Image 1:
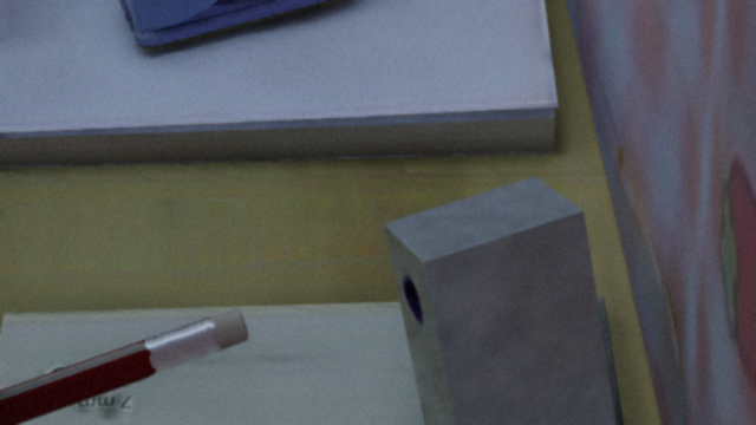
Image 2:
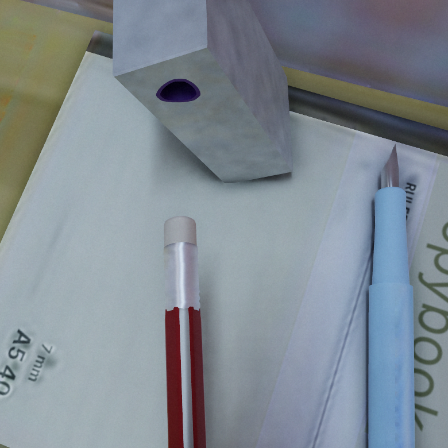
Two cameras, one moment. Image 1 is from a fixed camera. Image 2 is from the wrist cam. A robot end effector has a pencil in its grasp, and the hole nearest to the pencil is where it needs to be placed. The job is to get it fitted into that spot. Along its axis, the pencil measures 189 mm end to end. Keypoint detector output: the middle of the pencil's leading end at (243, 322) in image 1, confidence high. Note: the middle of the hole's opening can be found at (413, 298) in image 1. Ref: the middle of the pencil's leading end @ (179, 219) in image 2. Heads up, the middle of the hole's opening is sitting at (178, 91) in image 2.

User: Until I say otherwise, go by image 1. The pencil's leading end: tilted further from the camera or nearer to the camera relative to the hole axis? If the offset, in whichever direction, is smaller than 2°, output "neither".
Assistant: neither
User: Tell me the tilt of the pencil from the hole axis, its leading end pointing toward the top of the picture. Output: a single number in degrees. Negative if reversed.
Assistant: 1.6
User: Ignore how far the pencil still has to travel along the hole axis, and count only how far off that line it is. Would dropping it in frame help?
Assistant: Yes
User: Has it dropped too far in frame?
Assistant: No
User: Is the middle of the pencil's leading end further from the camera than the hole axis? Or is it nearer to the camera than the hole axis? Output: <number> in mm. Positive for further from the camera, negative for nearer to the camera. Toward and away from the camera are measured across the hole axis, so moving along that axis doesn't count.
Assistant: -6.7
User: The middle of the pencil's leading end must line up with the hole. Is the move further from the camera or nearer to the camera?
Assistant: further
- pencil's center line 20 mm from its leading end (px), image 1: (143, 358)
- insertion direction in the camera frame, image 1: [0.93, -0.29, 0.24]
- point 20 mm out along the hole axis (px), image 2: (179, 170)
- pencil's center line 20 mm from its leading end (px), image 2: (183, 315)
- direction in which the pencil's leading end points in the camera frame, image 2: [-0.02, -0.98, 0.20]
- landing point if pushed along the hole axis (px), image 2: (177, 70)
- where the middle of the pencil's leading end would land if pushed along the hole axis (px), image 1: (411, 268)
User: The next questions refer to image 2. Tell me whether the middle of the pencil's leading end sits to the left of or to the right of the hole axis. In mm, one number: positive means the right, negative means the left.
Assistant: -0.2
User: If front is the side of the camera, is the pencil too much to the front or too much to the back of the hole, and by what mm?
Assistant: Too much to the front, 8.9 mm.
